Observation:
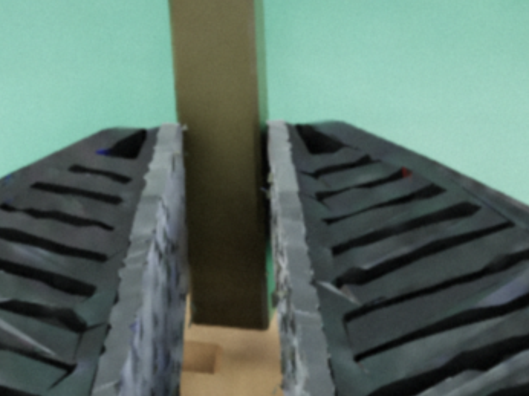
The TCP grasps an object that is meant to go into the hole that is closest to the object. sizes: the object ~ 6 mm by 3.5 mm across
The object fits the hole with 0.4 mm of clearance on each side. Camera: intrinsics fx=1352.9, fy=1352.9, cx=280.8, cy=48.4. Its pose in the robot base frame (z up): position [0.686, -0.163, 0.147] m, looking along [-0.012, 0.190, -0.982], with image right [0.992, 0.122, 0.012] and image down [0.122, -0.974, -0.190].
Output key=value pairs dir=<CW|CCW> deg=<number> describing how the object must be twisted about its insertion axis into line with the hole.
dir=CCW deg=11
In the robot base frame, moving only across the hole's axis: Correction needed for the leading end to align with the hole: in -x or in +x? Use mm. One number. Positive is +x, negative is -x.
-4.0
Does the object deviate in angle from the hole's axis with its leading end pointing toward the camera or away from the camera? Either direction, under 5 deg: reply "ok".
ok
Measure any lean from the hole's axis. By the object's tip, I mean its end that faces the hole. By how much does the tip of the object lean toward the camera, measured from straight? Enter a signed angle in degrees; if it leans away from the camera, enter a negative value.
-2°
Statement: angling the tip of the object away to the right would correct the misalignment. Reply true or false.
false
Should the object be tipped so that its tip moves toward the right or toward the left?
Its tip should move toward the left.
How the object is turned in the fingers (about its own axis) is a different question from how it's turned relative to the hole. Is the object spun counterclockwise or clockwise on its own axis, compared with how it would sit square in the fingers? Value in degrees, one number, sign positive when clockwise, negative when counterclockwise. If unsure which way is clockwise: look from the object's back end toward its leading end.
14
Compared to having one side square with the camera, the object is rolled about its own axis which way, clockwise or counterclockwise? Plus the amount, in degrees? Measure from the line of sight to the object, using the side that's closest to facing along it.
clockwise, 16 deg
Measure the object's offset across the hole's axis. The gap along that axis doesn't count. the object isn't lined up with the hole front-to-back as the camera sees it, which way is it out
back, away from the camera
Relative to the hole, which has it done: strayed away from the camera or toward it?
away
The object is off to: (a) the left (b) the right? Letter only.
b
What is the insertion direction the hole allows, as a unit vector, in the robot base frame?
[0.00, -0.87, -0.49]
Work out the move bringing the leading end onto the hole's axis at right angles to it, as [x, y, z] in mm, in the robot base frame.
[-4.0, -0.5, 0.8]
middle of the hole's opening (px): [176, 354]
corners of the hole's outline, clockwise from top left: [134, 334], [223, 344], [220, 374], [128, 365]
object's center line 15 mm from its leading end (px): [223, 135]
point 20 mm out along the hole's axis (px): [201, 107]
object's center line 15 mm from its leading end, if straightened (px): [255, 134]
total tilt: 9 deg
